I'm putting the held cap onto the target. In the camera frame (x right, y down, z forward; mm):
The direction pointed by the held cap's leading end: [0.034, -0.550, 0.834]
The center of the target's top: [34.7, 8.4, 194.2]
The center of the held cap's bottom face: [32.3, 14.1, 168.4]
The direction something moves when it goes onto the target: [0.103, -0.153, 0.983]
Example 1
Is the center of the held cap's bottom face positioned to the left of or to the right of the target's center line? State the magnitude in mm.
0 mm

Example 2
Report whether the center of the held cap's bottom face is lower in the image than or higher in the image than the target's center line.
Lower

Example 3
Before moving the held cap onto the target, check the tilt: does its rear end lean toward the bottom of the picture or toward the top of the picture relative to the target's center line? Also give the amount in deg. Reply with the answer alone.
Down, 25 degrees

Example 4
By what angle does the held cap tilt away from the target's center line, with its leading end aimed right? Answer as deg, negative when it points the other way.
-3
